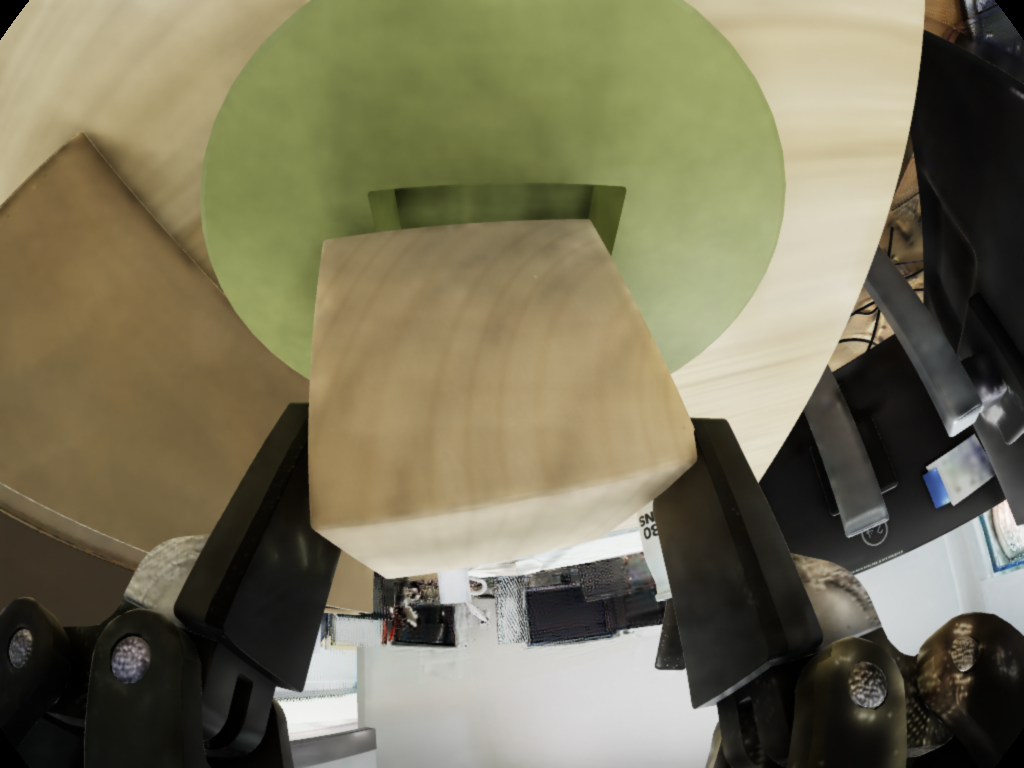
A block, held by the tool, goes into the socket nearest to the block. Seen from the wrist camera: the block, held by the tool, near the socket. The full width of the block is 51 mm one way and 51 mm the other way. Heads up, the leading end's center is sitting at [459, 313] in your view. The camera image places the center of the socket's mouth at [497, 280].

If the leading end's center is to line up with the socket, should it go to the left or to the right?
Right
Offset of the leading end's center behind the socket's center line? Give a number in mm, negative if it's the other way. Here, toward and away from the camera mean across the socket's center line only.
2.9
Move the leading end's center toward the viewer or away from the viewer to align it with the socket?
Toward
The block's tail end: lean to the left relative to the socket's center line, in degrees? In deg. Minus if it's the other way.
-9
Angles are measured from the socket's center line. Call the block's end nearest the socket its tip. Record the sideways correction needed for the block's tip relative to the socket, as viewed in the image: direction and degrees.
Right, 9°
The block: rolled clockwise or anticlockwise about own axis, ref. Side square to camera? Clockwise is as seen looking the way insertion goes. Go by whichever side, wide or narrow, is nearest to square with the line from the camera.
Clockwise
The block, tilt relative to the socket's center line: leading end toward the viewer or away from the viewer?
Toward
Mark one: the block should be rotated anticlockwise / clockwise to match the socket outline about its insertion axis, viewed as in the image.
anticlockwise
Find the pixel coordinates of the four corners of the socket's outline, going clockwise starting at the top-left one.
[366, 191], [627, 186], [588, 346], [406, 352]
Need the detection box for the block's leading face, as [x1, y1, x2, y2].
[322, 217, 590, 387]
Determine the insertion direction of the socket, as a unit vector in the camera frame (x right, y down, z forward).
[-0.06, -0.83, 0.56]
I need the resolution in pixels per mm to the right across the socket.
4.3
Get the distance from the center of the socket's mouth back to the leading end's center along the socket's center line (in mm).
8.0 mm
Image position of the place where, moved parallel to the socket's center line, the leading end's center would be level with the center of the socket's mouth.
[460, 289]
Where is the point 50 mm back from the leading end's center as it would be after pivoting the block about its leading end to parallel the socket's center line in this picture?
[458, 538]
